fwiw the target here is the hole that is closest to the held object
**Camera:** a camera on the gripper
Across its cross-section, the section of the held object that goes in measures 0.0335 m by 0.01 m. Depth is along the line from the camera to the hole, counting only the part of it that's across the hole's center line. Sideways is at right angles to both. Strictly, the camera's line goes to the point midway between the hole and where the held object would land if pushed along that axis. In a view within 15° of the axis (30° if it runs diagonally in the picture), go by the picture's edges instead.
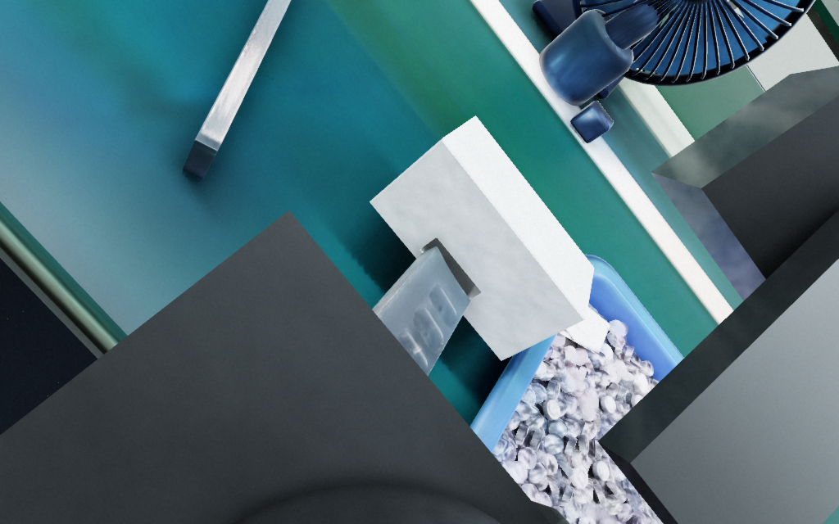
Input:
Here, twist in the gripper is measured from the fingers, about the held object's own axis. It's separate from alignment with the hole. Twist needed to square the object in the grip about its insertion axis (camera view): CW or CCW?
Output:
CCW
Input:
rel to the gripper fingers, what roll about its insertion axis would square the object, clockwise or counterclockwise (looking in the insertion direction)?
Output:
counterclockwise
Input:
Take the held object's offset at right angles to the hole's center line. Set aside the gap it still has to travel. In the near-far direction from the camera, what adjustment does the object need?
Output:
Move it nearer the camera.
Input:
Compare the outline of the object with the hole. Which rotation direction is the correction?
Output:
Counterclockwise
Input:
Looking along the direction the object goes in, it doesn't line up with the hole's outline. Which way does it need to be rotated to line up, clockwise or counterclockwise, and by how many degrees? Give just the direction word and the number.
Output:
counterclockwise 8
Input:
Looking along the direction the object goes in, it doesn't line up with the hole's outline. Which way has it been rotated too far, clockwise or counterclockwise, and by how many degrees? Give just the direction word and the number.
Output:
clockwise 8
